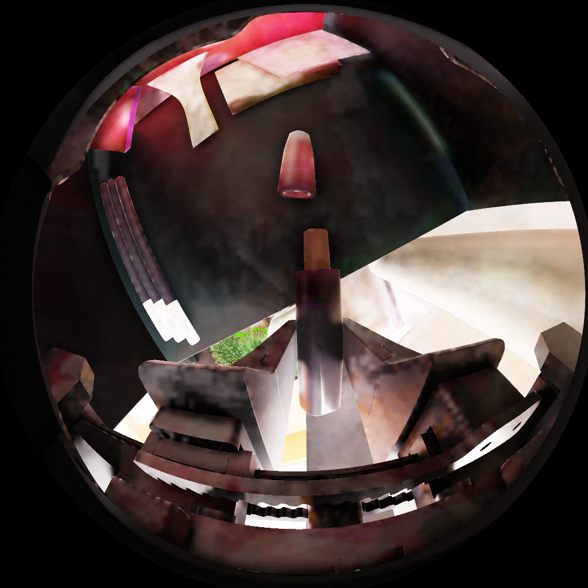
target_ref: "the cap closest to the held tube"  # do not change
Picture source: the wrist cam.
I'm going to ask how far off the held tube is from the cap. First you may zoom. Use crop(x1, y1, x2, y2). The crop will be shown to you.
crop(260, 160, 410, 310)
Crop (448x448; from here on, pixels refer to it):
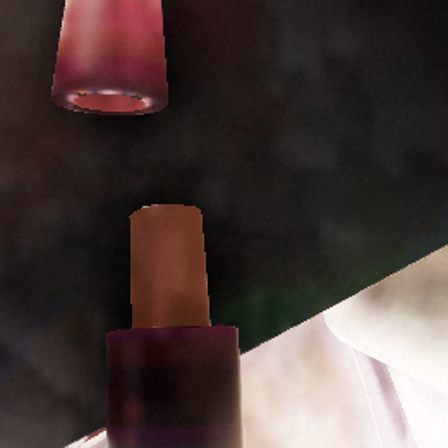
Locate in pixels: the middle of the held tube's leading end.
(165, 211)
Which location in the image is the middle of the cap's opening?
(109, 103)
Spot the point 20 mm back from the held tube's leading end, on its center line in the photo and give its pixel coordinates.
(171, 333)
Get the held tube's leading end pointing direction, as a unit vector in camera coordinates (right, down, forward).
[-0.05, -1.00, -0.07]
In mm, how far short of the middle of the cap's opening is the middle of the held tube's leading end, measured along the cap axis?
18.0 mm
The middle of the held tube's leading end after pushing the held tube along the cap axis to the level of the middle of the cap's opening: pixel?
(169, 104)
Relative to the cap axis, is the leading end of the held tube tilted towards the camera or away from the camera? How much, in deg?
9° away
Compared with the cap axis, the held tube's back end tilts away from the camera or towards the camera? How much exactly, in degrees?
9° towards
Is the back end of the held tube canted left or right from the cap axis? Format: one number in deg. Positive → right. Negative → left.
6
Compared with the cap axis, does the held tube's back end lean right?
Yes
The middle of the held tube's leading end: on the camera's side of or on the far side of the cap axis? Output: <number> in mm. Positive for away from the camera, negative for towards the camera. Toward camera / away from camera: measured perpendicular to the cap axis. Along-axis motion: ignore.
-1.1
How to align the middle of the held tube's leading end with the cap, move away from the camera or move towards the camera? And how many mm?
1.1 mm away
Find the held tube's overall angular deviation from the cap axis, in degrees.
10
